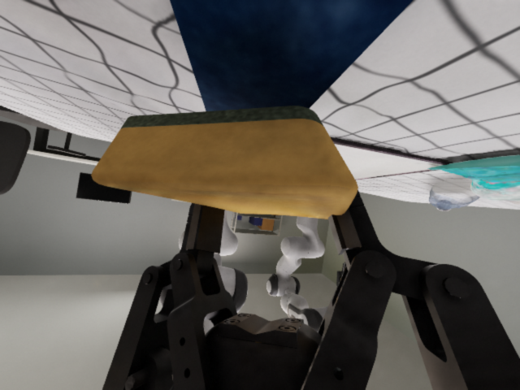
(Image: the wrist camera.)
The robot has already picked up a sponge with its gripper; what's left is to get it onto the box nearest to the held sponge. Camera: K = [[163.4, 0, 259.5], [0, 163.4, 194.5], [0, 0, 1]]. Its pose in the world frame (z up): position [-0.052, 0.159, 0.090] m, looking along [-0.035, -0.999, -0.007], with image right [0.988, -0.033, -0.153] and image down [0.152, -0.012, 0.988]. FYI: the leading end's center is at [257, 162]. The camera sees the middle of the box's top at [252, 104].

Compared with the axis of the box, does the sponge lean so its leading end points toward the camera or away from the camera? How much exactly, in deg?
away, 9°
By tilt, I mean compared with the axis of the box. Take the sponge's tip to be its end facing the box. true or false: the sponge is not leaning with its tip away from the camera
false
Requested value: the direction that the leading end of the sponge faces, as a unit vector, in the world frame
[-0.07, -0.16, -0.99]
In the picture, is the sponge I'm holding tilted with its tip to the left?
Yes
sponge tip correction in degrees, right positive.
3
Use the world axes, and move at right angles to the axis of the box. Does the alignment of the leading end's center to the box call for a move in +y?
yes
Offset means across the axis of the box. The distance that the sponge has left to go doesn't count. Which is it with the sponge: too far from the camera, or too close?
Too far from the camera, 14 mm.
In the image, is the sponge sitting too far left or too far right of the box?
Right
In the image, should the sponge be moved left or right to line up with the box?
Left
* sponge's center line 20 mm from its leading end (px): [254, 194]
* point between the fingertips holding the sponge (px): [263, 186]
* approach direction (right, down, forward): [0.15, -0.99, 0.01]
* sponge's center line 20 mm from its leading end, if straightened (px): [252, 195]
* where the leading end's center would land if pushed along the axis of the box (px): [264, 119]
